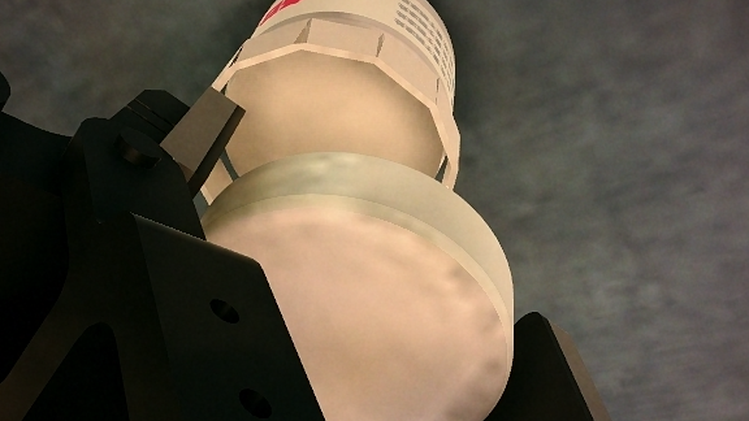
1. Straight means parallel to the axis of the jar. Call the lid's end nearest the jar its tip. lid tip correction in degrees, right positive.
-1.6
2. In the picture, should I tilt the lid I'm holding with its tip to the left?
Yes
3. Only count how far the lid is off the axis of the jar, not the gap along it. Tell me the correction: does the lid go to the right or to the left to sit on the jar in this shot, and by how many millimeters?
To the left, 9.9 millimeters
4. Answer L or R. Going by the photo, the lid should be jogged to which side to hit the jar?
L
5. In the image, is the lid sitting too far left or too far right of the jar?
Right
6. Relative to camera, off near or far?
Far
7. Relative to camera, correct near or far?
Near
